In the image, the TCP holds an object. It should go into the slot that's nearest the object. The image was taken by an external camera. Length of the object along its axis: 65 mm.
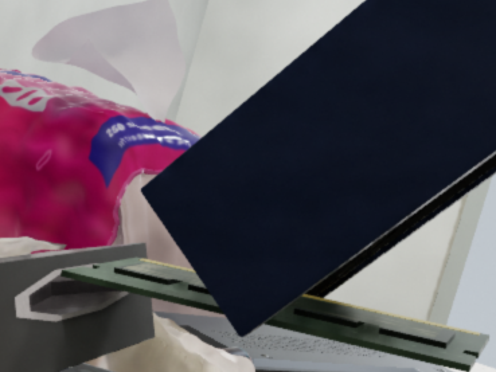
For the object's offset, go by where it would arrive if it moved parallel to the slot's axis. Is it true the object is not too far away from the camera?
No

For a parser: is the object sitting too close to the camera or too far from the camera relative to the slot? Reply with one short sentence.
It is too far from the camera.

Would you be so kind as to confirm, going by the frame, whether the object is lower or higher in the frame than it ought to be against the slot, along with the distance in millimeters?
Higher, 3.8 mm

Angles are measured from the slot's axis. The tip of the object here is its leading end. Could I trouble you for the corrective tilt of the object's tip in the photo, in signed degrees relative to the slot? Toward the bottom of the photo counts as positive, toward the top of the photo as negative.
+16°

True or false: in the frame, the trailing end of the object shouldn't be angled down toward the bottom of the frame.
True
